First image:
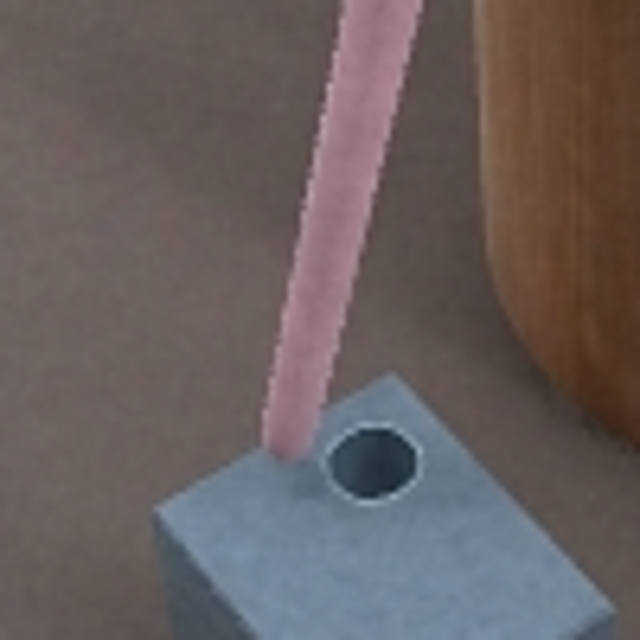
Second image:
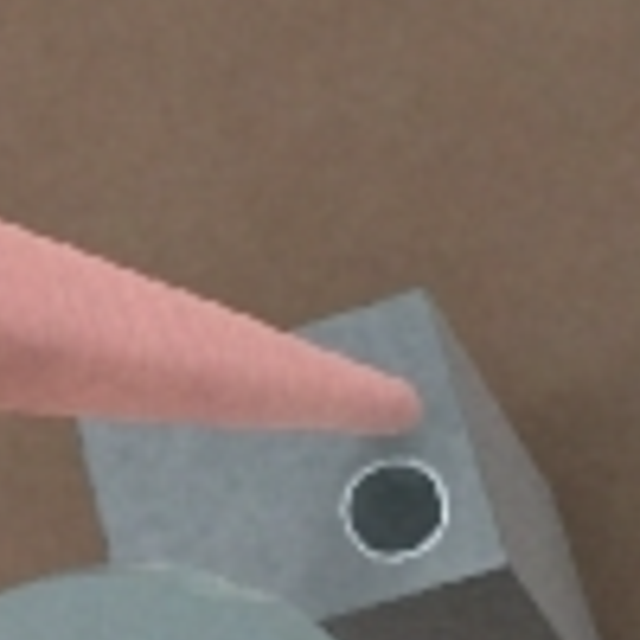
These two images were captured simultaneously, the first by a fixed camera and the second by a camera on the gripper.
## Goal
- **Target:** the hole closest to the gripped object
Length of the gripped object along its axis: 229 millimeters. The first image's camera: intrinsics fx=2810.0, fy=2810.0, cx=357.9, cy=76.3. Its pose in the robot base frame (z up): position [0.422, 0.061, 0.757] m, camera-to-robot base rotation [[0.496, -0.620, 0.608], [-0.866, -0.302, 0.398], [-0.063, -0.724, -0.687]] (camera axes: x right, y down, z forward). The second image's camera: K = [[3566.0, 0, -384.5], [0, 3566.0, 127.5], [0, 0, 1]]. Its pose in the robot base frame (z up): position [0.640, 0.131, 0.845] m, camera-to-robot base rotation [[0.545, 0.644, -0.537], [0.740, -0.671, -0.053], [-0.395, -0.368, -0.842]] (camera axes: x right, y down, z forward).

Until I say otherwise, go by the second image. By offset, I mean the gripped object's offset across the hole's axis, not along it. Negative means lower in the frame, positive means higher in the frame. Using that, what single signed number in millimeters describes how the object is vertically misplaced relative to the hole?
+7.1 mm

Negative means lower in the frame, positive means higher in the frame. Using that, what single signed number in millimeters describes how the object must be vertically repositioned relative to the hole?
-7.1 mm

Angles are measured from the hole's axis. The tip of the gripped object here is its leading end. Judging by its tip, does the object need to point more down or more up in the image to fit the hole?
down

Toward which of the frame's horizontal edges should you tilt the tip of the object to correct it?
Toward the bottom edge

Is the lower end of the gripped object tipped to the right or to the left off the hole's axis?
Left

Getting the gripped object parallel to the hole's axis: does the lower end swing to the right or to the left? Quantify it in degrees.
Right, 3°
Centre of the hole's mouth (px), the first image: [373, 462]
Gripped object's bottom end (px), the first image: [282, 457]
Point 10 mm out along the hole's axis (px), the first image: [365, 383]
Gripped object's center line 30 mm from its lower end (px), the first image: [348, 161]
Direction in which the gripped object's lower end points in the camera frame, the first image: [-0.18, 0.81, 0.55]
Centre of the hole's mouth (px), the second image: [394, 509]
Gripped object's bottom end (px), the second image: [398, 408]
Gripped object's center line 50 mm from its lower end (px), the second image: [300, 386]
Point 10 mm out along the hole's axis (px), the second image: [367, 472]
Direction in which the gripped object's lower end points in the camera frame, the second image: [0.33, 0.10, 0.94]
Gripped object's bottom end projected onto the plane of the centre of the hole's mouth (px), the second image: [406, 419]
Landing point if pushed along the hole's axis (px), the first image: [285, 480]
